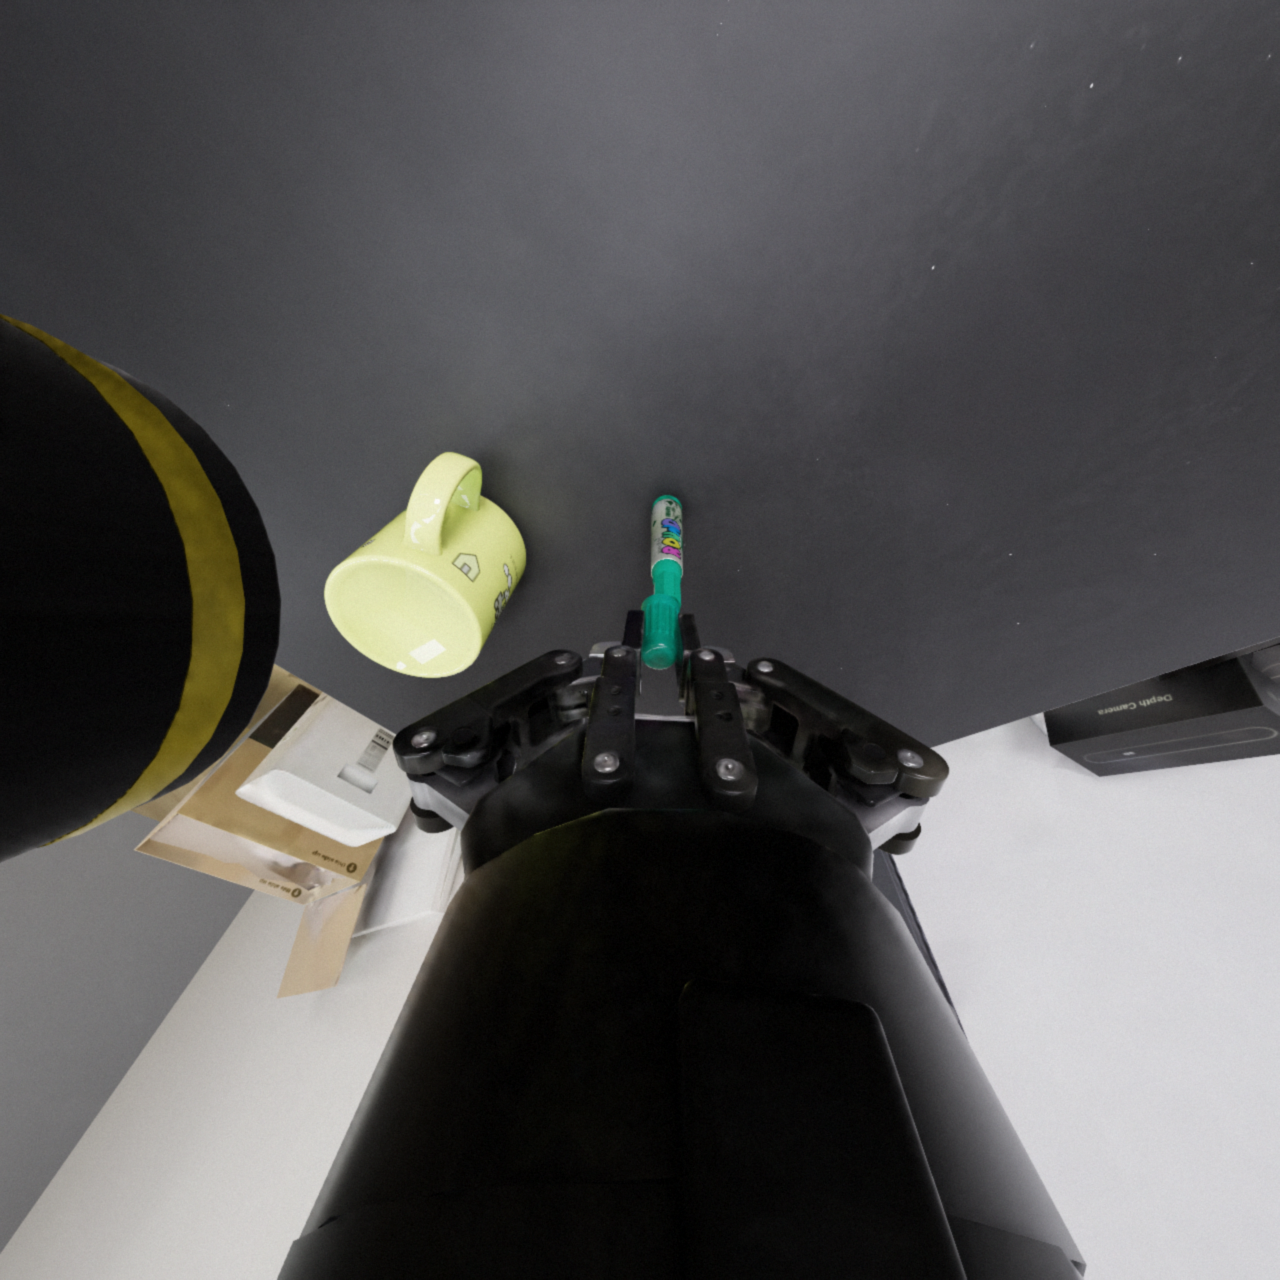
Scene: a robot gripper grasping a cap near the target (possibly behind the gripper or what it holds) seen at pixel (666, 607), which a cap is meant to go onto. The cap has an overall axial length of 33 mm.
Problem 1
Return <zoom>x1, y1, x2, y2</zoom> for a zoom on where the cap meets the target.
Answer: <zoom>610, 570, 710, 670</zoom>
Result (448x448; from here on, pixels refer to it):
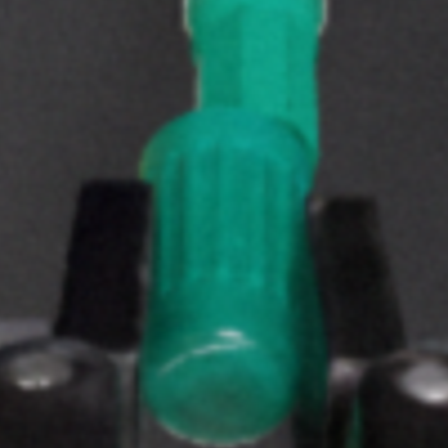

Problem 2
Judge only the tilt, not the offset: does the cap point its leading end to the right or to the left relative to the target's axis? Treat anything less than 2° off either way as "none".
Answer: none

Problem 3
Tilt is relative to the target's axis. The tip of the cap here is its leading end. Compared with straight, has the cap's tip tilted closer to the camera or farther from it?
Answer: Closer to the camera.

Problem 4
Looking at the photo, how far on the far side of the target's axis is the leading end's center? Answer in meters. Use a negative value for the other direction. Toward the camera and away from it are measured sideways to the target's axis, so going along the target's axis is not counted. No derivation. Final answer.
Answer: +0.0005
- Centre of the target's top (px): [255, 166]
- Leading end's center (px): [222, 175]
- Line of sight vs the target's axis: 35°
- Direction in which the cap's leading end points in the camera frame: [0.05, -0.66, 0.75]

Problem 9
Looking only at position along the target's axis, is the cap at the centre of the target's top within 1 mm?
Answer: Yes
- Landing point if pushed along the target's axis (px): [222, 170]
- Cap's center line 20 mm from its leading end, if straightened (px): [219, 298]
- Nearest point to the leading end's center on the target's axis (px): [255, 171]
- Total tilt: 2°
